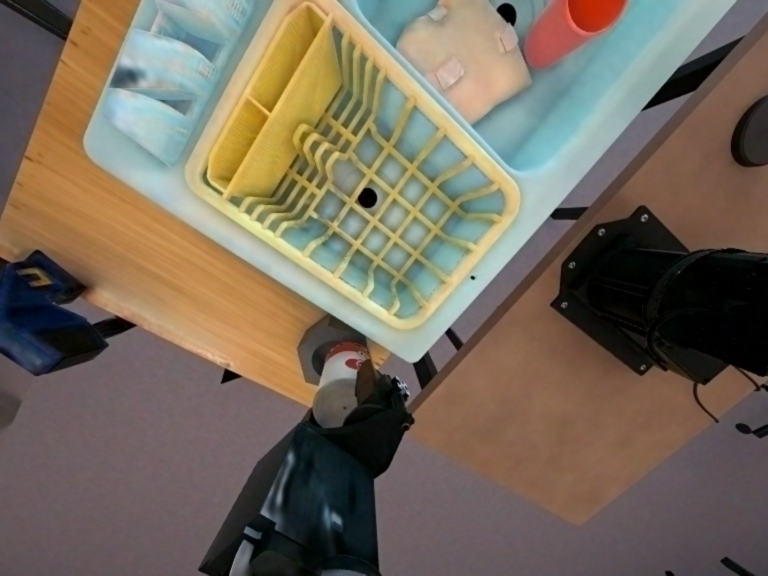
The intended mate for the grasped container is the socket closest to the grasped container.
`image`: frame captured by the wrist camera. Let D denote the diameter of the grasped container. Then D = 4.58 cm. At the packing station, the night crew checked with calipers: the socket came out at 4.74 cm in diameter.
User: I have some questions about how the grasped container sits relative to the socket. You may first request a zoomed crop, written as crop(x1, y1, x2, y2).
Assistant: crop(270, 250, 430, 410)
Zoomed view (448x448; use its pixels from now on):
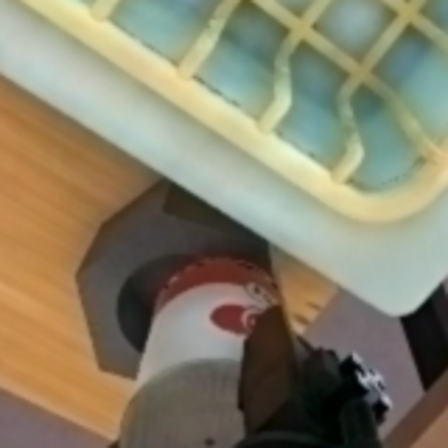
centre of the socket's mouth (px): x=182, y=311
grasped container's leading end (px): x=221, y=319
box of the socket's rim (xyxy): [116, 254, 246, 365]
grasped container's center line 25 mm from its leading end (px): x=217, y=363
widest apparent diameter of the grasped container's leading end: 135 px
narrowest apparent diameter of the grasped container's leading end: 120 px
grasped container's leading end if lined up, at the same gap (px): x=177, y=338
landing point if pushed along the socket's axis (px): x=223, y=293
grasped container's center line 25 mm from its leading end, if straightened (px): x=216, y=368
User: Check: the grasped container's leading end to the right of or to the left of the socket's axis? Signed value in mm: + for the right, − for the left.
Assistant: 14
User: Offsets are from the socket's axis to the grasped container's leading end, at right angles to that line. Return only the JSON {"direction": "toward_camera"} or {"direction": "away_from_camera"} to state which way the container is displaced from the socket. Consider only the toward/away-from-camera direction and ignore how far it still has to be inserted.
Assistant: {"direction": "toward_camera"}
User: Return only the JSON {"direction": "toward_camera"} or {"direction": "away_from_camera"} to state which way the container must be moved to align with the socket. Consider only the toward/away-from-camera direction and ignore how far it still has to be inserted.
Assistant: {"direction": "away_from_camera"}
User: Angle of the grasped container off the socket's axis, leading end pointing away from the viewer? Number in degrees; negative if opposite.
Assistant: 4
